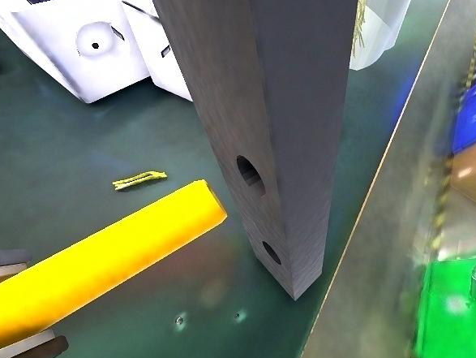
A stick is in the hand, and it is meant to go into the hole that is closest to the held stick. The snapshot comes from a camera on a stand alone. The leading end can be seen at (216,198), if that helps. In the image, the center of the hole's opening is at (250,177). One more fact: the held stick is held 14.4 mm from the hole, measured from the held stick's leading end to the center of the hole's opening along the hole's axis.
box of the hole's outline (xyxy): [236, 155, 265, 197]
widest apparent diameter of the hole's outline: 49 px
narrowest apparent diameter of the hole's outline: 15 px
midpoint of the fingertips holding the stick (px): (18,315)
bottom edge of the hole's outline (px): (263,197)
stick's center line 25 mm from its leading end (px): (145,238)
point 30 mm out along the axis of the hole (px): (171,223)
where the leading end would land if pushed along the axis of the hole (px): (249,178)
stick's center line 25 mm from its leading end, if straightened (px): (141,242)

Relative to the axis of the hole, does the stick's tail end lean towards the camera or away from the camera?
away

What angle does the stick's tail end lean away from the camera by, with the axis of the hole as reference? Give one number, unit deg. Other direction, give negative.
+12

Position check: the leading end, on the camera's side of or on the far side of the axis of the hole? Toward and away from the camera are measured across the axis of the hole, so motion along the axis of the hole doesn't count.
far side

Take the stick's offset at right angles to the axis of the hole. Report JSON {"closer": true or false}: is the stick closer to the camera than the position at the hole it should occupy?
{"closer": false}
